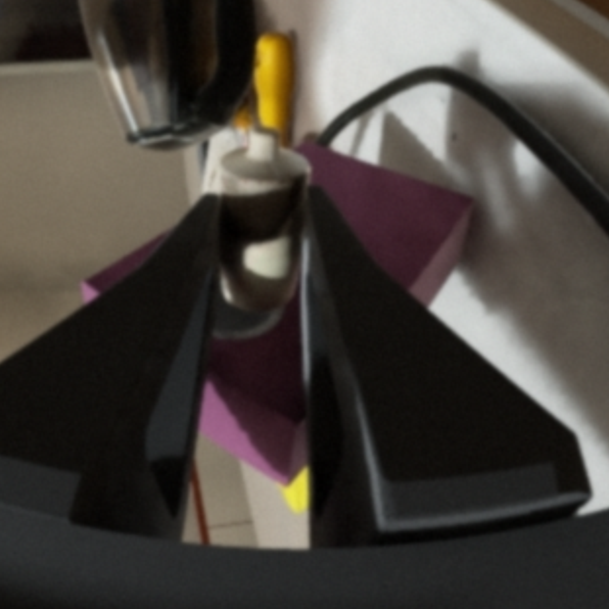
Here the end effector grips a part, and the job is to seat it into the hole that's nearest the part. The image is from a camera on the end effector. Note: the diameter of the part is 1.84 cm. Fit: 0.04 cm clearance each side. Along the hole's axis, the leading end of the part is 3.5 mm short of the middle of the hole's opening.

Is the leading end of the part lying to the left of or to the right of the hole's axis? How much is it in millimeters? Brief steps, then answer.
Leading end at (258, 292), hole at (232, 301)
Gap along the axis ≈ 3.5 mm
Pushed straight in, it lands at (257, 303)
Its miss has a component of 25.2 px to the right
Scale that way ≈ 4.46 px/mm
Offset = 25.2 / 4.46 = 5.7 mm
=> right, 5.7 mm
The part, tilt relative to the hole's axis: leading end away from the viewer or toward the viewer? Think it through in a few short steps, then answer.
If it were straight, the part would be seen about 46° from end-on
It's seen about 53° from end-on
Its back end leans 53 - 46 = 7° away from the viewer, so its leading end points toward the viewer
=> toward
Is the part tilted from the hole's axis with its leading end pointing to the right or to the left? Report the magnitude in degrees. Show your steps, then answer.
Leading end at (258, 292)
30 mm back along its center line: (263, 171)
If it were straight, that would be at (261, 179)
The difference has a component of 2.7 px to the right
At about 5.11 px/mm, that's 2.7 / 5.11 = 0.5 mm
Its back end leans asin(0.5 / 30) = 1° that way, so its leading end points to the left
=> left, 1°
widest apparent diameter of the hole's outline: 86 px
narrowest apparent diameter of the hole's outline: 58 px
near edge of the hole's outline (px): (231, 332)
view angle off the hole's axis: 45°
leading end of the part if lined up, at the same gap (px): (232, 290)
